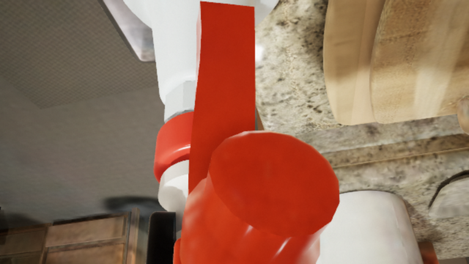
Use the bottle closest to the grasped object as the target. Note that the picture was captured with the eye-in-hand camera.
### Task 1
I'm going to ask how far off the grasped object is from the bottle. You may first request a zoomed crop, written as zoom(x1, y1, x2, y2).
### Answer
zoom(60, 24, 300, 264)
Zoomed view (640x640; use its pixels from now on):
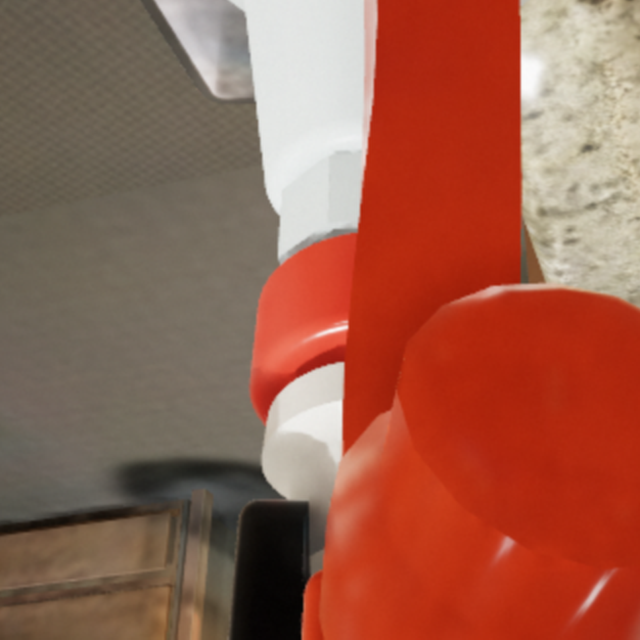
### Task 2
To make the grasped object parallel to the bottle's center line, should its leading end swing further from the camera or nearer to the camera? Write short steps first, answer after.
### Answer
If it were straight, the grasped object would be seen about 60° from end-on
It's seen about 48° from end-on
Its tail end leans 60 - 48 = 12° nearer to the camera, so its leading end points further from the camera
So: Nearer
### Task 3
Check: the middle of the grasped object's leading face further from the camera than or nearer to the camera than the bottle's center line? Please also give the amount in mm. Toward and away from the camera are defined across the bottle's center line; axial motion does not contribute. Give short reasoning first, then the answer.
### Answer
Leading end at x=379, y=318, bottle at x=377, y=275
Gap along the axis ≈ 5.2 mm
Pushed straight on, it lands at x=379, y=286
Its miss has a component of 10.9 px further from the camera
Scale that way ≈ 3.87 px/mm
Offset = 10.9 / 3.87 = 2.8 mm
So: 2.8 mm further
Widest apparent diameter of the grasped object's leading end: 241 px
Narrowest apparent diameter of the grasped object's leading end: 161 px
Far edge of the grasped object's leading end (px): x=380, y=392
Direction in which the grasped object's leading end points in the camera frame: [-0.06, -0.73, 0.69]
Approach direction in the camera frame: [-0.05, -0.85, 0.53]
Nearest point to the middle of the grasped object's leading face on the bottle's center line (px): x=377, y=307
